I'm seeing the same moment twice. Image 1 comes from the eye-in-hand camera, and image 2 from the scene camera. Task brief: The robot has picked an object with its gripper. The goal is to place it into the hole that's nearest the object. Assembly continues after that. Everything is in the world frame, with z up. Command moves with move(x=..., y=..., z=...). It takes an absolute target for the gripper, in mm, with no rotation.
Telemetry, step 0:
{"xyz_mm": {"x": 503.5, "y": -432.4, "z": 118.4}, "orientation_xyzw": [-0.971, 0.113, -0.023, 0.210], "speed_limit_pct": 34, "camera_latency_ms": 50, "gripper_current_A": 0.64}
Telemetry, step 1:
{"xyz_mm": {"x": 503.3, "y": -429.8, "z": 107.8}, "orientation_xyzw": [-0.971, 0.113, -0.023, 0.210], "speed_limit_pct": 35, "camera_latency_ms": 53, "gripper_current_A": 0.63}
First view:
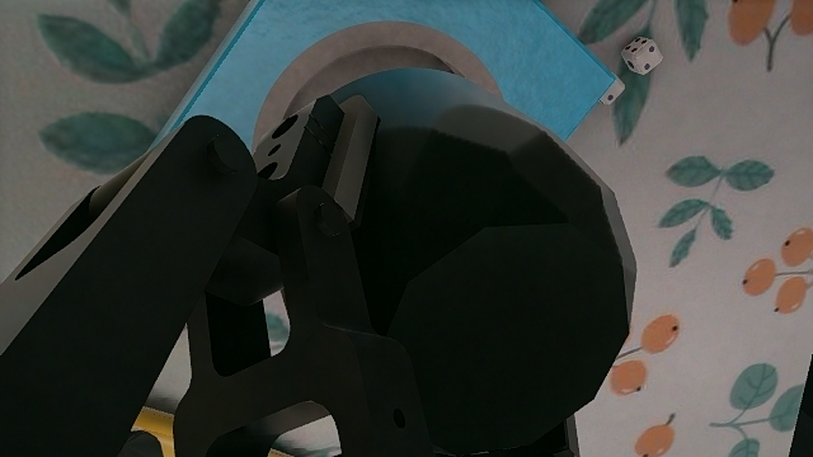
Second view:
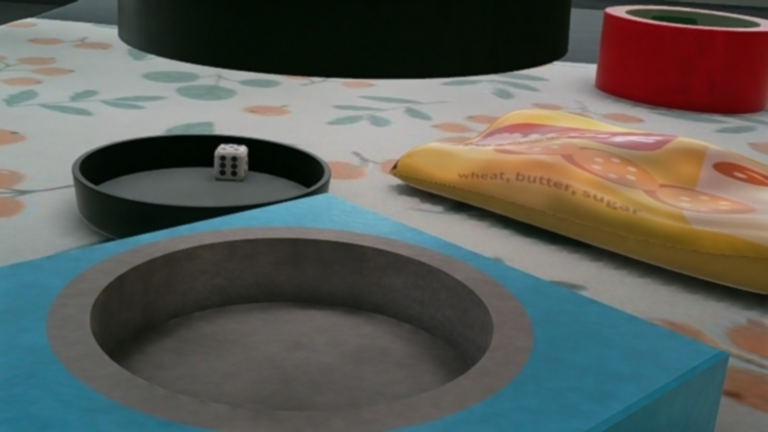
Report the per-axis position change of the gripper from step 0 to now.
{"x": -0.2, "y": 2.6, "z": -10.6}

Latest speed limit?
35%

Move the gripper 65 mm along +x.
move(x=568.3, y=-429.8, z=107.8)

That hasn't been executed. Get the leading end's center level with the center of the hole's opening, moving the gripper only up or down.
move(x=503.3, y=-429.8, z=53.4)
